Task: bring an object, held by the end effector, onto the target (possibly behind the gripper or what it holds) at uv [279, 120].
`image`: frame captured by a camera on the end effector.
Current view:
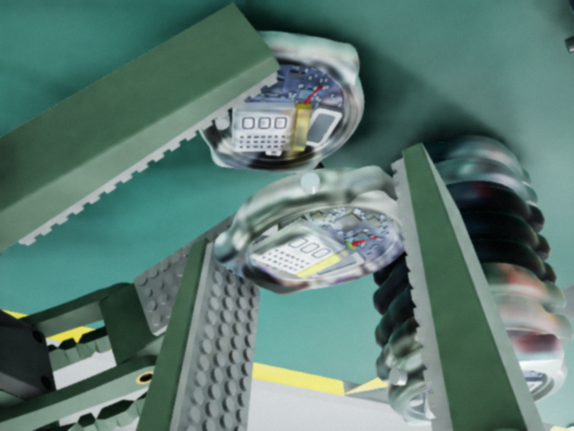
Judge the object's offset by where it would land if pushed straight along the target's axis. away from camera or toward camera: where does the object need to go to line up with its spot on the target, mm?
toward camera, 7 mm
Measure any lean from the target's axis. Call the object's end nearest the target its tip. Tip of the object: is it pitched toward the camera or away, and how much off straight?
Toward, 3.4°
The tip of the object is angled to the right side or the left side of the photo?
It is angled to the left side.
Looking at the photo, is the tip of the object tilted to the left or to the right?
To the left.
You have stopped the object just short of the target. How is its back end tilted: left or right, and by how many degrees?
Right, 2.1°
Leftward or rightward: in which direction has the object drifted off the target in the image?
Rightward
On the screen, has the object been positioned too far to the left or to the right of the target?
It has been positioned too far to the right.
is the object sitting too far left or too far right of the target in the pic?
too far right
